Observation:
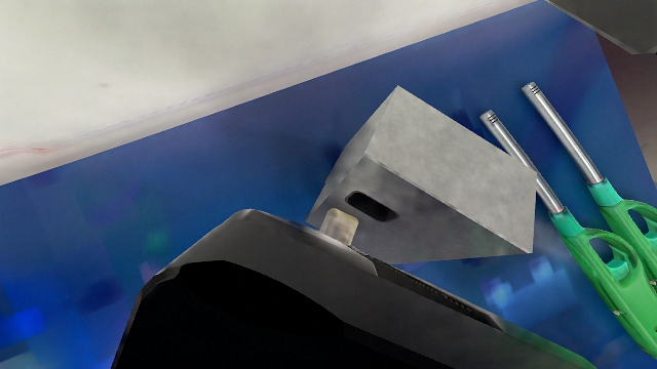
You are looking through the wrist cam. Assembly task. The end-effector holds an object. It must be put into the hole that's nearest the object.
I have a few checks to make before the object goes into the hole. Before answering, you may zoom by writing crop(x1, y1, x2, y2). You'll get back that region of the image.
crop(260, 130, 430, 300)
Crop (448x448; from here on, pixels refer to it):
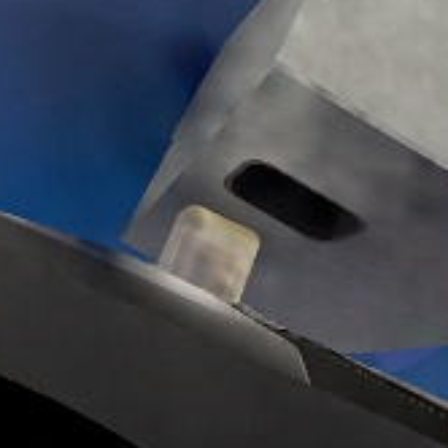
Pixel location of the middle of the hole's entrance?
(291, 204)
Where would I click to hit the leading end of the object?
(220, 221)
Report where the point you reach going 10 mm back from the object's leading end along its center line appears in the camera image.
(200, 274)
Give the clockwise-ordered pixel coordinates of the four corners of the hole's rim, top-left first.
(222, 187), (256, 158), (369, 224), (321, 244)
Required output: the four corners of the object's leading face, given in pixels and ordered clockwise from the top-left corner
(177, 209), (192, 198), (266, 233), (246, 241)
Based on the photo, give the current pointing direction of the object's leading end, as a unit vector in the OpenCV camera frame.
[0.37, -0.85, 0.38]
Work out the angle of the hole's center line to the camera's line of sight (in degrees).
65.0 degrees
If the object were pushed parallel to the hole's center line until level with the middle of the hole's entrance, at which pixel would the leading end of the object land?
(227, 206)
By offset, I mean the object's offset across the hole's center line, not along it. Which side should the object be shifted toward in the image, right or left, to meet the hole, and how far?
Right, 9.4 mm
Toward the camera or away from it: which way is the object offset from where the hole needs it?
Away
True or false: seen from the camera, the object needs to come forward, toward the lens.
True
